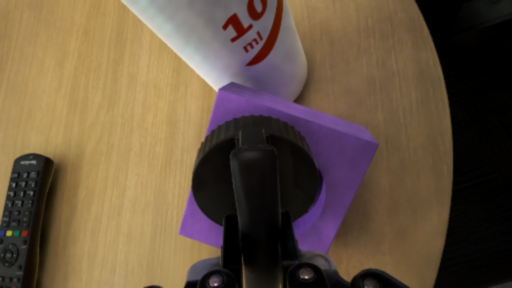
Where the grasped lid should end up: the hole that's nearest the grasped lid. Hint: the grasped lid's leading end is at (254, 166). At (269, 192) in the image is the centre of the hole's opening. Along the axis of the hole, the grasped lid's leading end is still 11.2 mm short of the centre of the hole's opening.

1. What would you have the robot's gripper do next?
Tilt the grasped lid's rear end 12° to the left and 12° toward the viewer, pivoting on its leading end. Shift the grasped lid 1.29 cm to the right and 1.96 cm away from the viewer. Then guide it straight in.
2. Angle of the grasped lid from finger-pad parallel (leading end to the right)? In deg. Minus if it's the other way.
0
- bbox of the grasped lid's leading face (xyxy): [196, 114, 312, 209]
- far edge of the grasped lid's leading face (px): (242, 209)
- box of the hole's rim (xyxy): [216, 140, 325, 240]
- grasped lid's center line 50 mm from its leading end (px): (258, 231)
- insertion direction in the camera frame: [0.12, -0.30, 0.95]
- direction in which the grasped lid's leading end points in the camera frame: [-0.04, -0.52, 0.85]
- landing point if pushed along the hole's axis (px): (256, 159)
